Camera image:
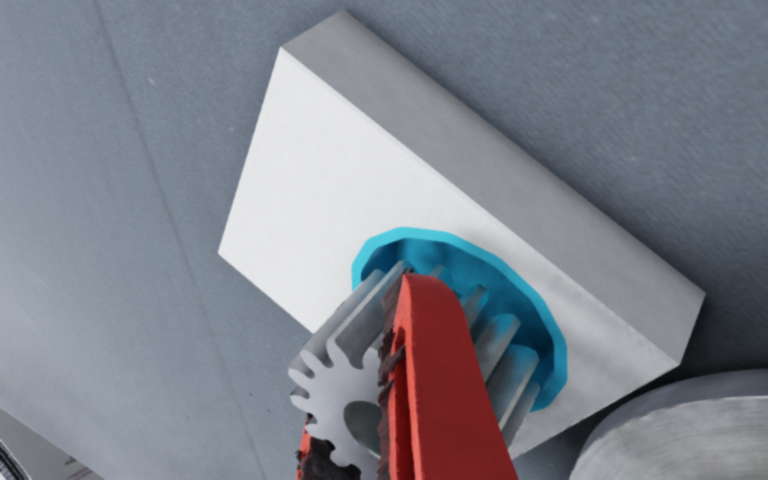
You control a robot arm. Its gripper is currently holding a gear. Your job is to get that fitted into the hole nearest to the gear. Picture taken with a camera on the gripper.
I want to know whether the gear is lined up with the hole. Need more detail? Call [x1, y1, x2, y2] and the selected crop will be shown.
[320, 150, 650, 480]
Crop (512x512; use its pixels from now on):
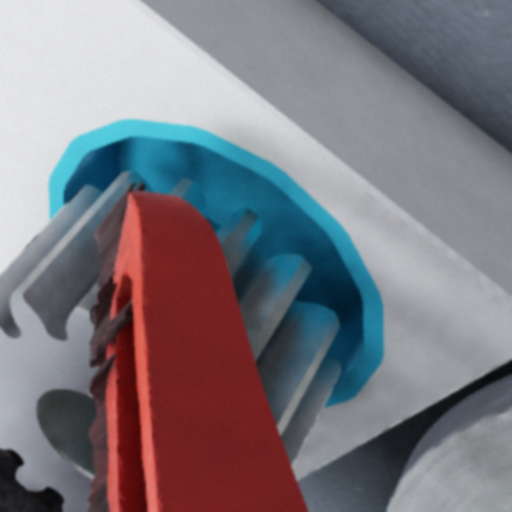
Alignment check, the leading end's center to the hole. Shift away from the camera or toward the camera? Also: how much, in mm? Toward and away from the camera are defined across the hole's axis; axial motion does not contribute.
Toward, 1.9 mm
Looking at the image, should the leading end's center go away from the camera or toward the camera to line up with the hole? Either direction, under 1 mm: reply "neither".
Toward
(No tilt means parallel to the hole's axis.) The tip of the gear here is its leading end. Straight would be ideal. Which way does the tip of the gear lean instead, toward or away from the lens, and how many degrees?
Away from the lens, 3°
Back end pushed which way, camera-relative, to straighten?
Away from the camera.
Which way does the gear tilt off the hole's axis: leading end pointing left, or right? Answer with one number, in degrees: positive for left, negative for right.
0
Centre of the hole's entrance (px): (202, 275)
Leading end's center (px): (191, 301)
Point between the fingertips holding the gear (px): (114, 322)
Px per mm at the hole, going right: 7.6
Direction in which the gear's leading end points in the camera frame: [0.51, -0.53, 0.68]
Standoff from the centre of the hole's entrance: 3.2 mm
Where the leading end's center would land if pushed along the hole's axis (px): (202, 286)
